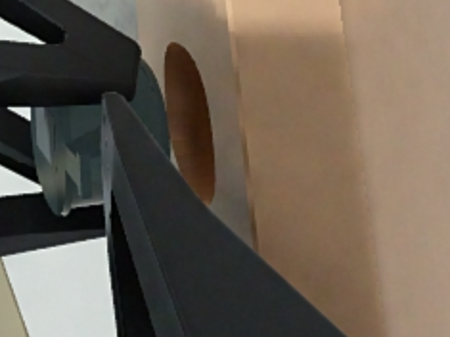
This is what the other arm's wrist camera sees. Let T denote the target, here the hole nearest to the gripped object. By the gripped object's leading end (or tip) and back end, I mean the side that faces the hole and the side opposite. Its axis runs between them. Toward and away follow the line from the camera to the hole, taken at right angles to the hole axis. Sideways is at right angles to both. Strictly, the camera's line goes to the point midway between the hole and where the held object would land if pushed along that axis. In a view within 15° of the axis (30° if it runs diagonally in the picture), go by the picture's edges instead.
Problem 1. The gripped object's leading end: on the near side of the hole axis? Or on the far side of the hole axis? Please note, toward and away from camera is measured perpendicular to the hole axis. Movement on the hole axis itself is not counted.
far side

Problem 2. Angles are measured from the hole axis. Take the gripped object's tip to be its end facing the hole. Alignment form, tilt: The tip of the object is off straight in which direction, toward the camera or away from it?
The tip is off straight by 10° away from the camera.

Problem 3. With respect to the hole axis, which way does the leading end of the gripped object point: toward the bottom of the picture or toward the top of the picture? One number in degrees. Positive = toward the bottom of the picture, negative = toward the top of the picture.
-1
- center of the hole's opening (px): (185, 118)
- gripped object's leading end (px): (138, 121)
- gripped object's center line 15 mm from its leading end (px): (69, 128)
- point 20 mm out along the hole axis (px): (86, 126)
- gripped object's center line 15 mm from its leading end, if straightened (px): (68, 126)
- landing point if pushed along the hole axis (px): (176, 118)
